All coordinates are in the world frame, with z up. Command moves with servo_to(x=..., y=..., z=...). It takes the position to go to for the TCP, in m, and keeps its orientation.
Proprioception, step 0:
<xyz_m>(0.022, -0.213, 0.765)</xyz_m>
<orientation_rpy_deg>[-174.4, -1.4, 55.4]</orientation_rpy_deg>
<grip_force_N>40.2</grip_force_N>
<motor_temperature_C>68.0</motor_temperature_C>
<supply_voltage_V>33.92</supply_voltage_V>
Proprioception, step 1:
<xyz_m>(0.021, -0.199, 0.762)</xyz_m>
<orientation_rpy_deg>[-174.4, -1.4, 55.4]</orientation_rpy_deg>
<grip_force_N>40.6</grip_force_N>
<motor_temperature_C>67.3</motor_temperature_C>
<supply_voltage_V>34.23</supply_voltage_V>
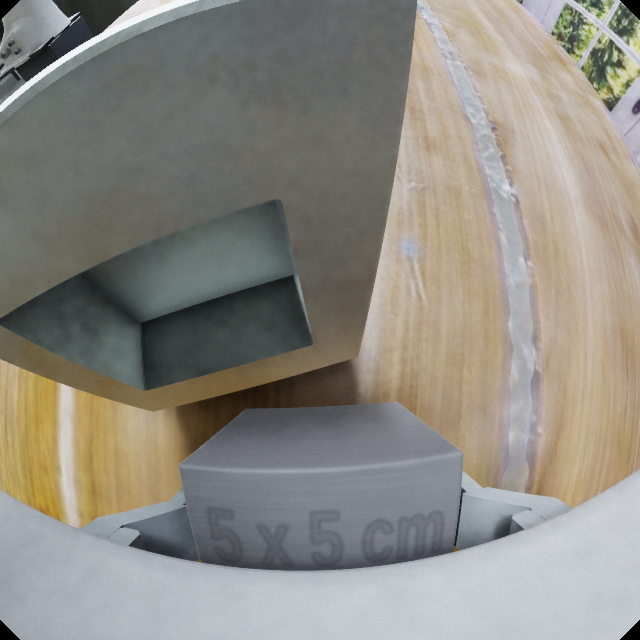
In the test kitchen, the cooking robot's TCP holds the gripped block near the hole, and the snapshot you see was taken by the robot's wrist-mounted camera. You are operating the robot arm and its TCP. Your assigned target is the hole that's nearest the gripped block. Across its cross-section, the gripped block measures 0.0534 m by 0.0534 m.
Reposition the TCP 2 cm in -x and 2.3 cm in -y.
servo_to(x=0.001, y=-0.222, z=0.762)

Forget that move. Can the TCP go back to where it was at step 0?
servo_to(x=0.022, y=-0.213, z=0.765)
